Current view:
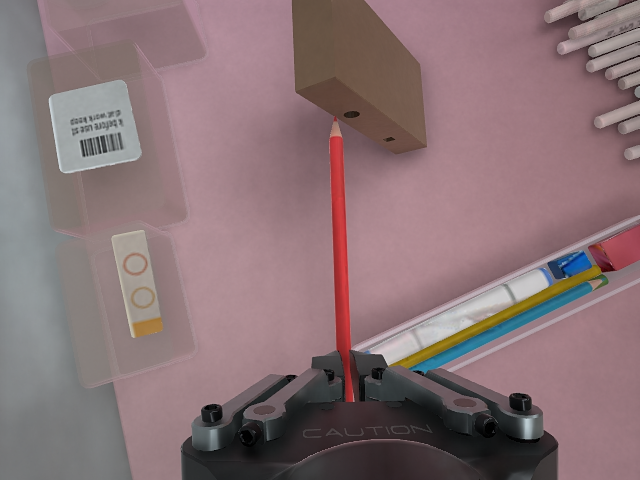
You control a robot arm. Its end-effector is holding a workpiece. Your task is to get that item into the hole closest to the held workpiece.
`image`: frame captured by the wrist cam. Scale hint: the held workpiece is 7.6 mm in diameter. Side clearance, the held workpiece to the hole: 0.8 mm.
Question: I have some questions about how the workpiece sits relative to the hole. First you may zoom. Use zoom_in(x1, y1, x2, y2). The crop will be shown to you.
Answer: zoom_in(300, 90, 400, 190)
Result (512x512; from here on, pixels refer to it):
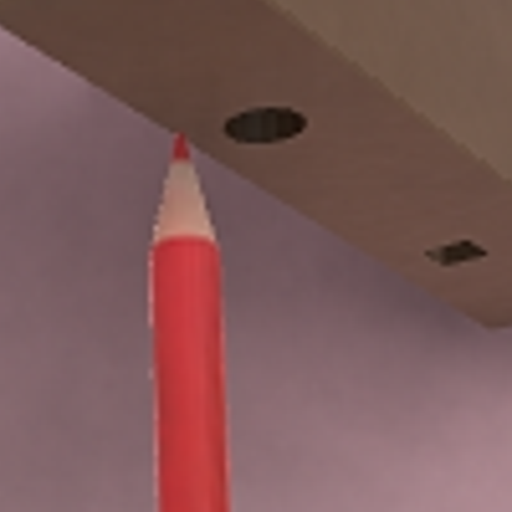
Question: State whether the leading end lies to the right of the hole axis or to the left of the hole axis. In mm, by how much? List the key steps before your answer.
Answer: Leading end at x=180, y=134, hole at x=265, y=126
Gap along the axis ≈ 1.9 mm
Pushed straight in, it lands at x=179, y=118
Its miss has a component of 85.3 px left
Scale that way ≈ 9.26 px/mm
Offset = 85.3 / 9.26 = 9.2 mm
So: left, 9.2 mm
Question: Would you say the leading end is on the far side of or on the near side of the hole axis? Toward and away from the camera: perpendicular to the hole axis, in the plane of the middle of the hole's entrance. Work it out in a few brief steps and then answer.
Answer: Leading end at x=180, y=134, hole at x=265, y=126
Gap along the axis ≈ 1.9 mm
Pushed straight in, it lands at x=179, y=118
Its miss has a component of 14.4 px to the near side
Scale that way ≈ 3.9 px/mm
Offset = 14.4 / 3.9 = 3.7 mm
So: near side
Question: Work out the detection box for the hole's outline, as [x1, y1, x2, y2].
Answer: [223, 107, 306, 143]
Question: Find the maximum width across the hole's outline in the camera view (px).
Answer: 83 px
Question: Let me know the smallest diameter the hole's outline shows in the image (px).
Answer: 35 px
